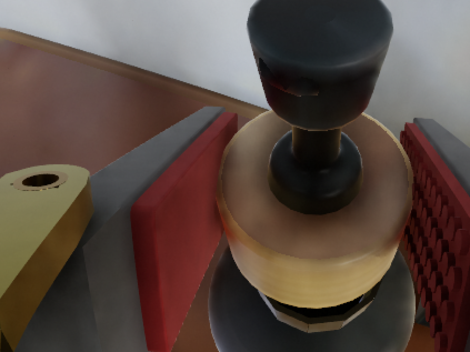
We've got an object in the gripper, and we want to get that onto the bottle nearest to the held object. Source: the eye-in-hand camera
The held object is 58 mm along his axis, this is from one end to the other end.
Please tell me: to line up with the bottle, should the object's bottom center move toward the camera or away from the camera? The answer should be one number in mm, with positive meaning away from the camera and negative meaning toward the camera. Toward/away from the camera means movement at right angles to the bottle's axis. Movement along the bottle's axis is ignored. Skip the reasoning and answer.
-4.0
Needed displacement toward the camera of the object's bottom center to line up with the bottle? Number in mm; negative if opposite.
4.0
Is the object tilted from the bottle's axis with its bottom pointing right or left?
right
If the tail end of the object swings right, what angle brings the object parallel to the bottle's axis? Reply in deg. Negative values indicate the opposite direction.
2
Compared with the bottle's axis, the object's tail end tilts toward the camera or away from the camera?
away
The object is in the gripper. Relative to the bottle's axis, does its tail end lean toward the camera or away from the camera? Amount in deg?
10 degrees away
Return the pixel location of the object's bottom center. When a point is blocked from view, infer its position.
(313, 230)
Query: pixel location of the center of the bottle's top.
(319, 256)
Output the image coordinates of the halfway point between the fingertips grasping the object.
(316, 165)
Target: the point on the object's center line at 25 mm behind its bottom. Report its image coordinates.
(315, 164)
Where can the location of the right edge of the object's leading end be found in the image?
(397, 238)
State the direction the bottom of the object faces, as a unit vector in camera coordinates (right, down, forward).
[-0.02, 0.55, 0.83]
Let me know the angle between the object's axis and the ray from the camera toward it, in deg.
28
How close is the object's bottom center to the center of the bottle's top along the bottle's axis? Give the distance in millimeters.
6.4 mm
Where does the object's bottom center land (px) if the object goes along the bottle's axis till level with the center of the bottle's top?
(312, 238)
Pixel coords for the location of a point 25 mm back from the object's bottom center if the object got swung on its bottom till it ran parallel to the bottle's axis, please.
(317, 185)
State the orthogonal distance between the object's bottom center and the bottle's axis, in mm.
4.5
